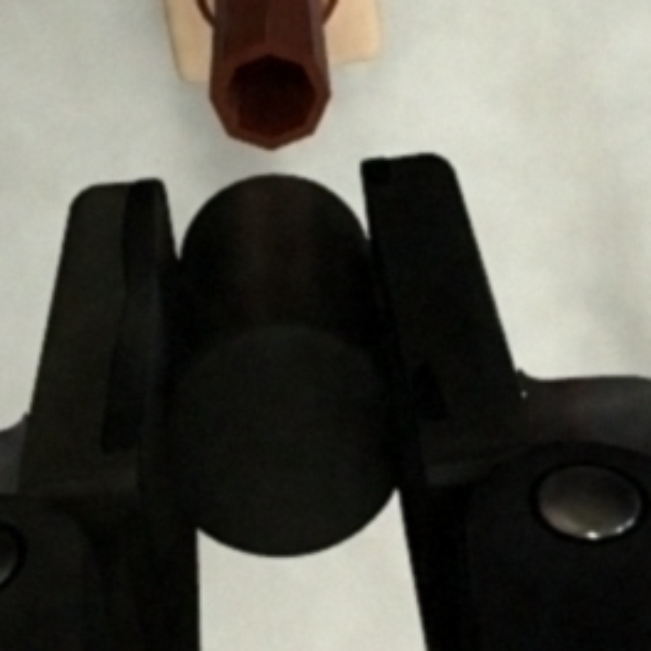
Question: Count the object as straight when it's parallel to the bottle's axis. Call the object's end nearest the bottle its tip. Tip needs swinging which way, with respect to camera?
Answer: Toward the camera.
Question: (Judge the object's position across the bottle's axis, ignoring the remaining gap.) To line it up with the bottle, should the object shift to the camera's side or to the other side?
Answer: the camera's side
